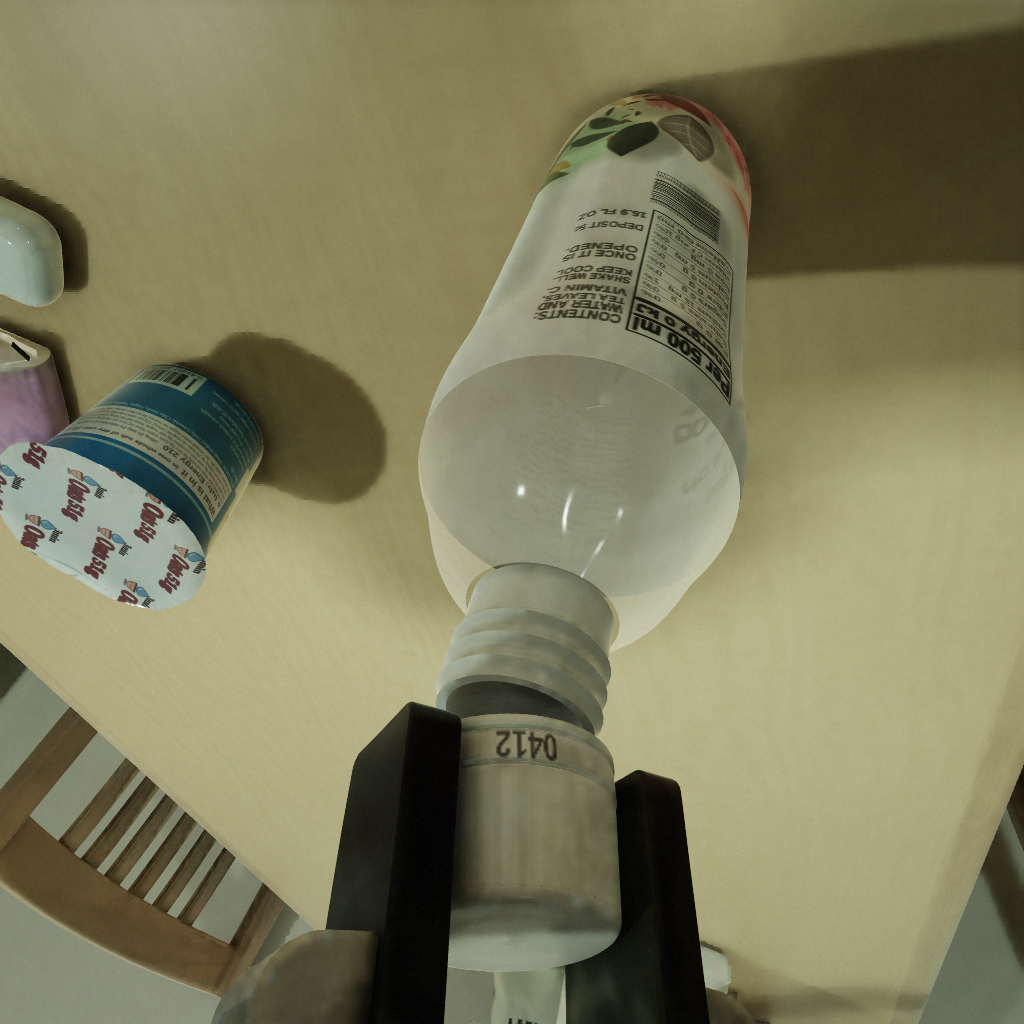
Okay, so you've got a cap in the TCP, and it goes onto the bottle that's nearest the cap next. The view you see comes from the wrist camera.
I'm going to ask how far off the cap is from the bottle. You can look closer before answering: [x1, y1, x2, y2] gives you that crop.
[280, 544, 760, 1024]
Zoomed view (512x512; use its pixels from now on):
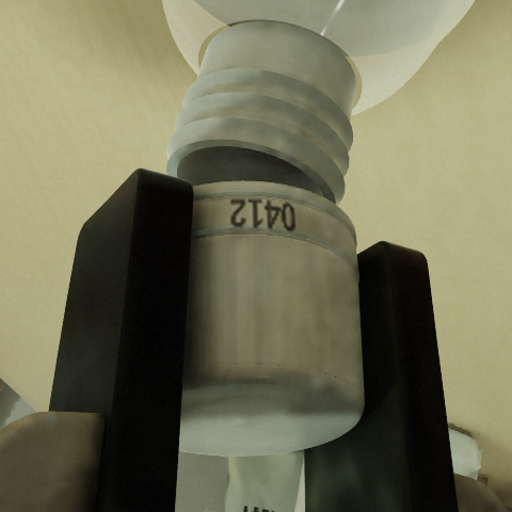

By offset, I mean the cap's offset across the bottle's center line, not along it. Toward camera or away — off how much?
3.3 mm away from the camera.

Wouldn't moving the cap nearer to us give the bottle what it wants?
Yes
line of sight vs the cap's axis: 63°
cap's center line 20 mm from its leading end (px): (242, 392)
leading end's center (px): (240, 240)
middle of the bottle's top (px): (249, 190)

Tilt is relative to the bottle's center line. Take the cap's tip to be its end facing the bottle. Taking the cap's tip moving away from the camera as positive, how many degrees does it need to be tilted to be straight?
-3°

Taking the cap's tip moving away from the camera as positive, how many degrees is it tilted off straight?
3°
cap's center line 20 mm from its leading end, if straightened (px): (203, 388)

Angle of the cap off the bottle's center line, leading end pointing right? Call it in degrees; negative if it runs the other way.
-14

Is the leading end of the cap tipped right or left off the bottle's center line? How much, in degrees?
left, 14°
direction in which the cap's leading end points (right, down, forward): [-0.02, -0.69, 0.72]
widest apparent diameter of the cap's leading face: 230 px
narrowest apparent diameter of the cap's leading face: 111 px
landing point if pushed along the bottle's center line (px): (250, 202)
